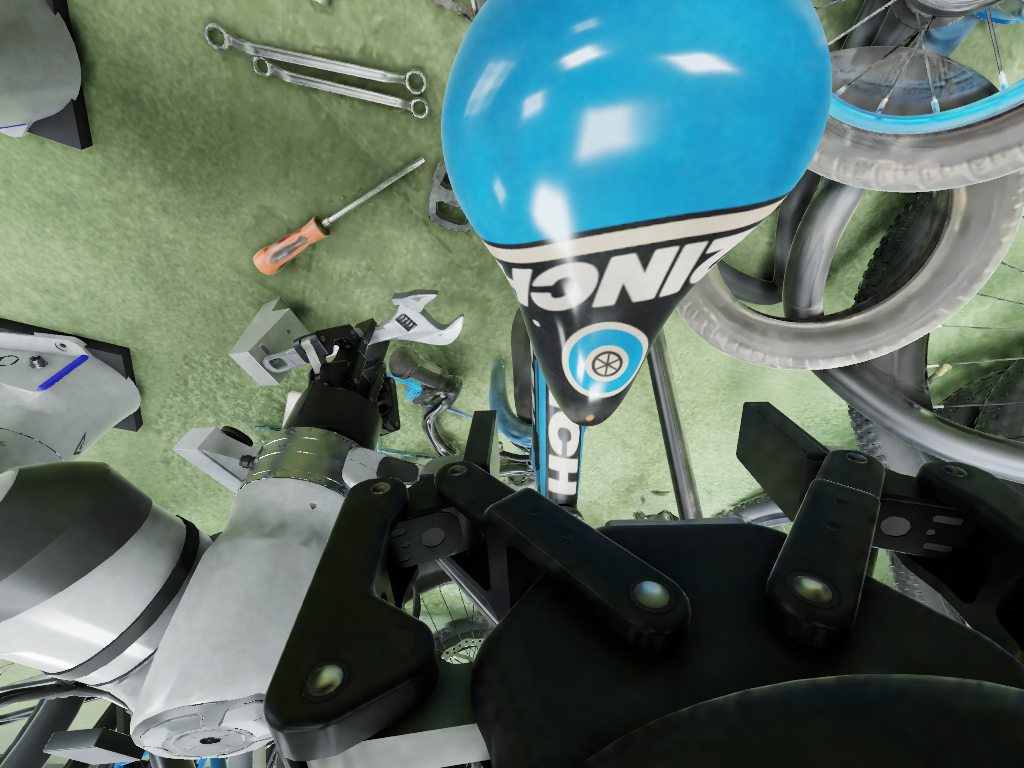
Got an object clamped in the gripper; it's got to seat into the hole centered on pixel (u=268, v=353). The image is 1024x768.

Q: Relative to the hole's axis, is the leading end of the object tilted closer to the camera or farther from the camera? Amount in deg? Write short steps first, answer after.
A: Leading end at [266, 366]
50 mm back along its center line: [298, 357]
If it were straight, that would be at [295, 363]
The difference has a component of 4.9 px farther from the camera
At about 0.74 px/mm, that's 4.9 / 0.74 = 6.6 mm
Its back end leans asin(6.6 / 50) = 8° that way, so its leading end points closer to the camera
=> 8 degrees closer
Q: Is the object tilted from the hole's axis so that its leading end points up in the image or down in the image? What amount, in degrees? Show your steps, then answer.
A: Leading end at [266, 366]
50 mm back along its center line: [298, 357]
If it were straight, that would be at [295, 363]
The difference has a component of 6.3 px up in the image
At about 0.87 px/mm, that's 6.3 / 0.87 = 7.2 mm
Its back end leans asin(7.2 / 50) = 8° that way, so its leading end points down in the image
=> 8 degrees down
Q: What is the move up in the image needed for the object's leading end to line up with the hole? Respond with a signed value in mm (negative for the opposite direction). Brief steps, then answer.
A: Leading end at [266, 366], hole at [268, 353]
Gap along the axis ≈ 4.7 mm
Pushed straight in, it lands at [263, 366]
Its miss has a component of 12.7 px down in the image
Scale that way ≈ 0.83 px/mm
Offset = 12.7 / 0.83 = 15.3 mm
=> 15.3
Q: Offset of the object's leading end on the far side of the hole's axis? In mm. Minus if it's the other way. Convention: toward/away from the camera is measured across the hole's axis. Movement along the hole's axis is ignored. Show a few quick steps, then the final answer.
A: Leading end at [266, 366], hole at [268, 353]
Gap along the axis ≈ 4.7 mm
Pushed straight in, it lands at [263, 366]
Its miss has a component of 6.9 px closer to the camera
Scale that way ≈ 0.76 px/mm
Offset = 6.9 / 0.76 = 9.1 mm
=> -9.1
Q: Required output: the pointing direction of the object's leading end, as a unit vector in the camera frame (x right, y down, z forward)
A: [-0.93, 0.20, 0.32]
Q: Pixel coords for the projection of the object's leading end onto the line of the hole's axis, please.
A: [271, 353]
